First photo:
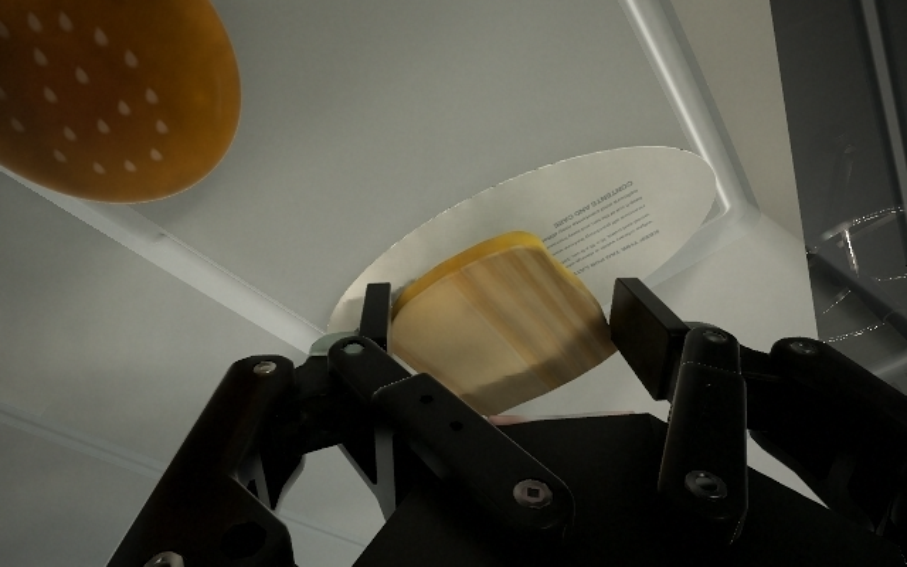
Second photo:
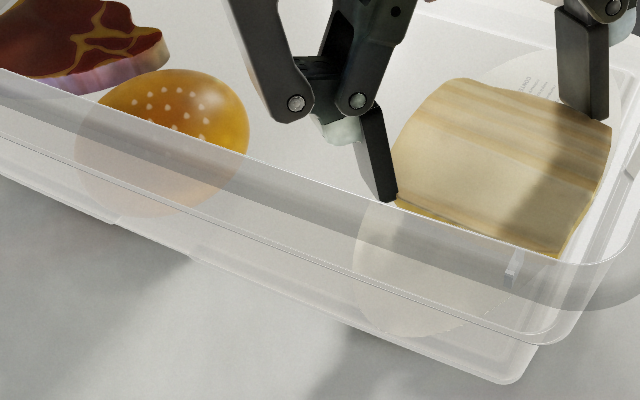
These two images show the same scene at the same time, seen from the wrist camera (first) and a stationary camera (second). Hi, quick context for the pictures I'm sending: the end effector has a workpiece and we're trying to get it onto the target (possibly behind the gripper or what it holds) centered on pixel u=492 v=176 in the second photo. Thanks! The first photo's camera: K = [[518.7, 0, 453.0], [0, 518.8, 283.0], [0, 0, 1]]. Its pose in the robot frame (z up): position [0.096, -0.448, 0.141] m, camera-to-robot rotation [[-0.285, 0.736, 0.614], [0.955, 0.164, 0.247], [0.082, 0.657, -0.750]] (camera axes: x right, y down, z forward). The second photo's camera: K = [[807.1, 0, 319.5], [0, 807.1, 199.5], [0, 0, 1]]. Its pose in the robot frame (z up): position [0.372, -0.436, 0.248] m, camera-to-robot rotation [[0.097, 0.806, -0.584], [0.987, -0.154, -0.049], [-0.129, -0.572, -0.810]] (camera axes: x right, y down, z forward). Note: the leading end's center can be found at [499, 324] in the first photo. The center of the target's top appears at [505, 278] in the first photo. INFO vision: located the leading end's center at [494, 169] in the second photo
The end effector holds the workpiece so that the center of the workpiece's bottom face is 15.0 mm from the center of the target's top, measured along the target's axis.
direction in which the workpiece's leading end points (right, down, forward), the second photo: [0.13, 0.57, 0.81]
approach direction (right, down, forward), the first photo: [-0.08, -0.66, 0.75]
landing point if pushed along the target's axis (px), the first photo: [493, 294]
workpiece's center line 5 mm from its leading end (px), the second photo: [494, 160]

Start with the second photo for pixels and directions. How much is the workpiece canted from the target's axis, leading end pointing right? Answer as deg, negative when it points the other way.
0
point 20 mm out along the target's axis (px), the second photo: [495, 141]
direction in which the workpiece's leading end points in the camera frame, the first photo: [-0.08, -0.65, 0.75]
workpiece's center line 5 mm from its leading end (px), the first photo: [501, 335]
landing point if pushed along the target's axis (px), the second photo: [492, 194]

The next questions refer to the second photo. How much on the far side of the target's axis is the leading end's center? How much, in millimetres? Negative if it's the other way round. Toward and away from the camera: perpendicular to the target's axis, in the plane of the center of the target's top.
-8.2

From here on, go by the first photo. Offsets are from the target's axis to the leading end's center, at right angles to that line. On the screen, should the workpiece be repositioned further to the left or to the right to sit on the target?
It should be repositioned further to the right.

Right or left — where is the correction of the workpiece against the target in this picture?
Right
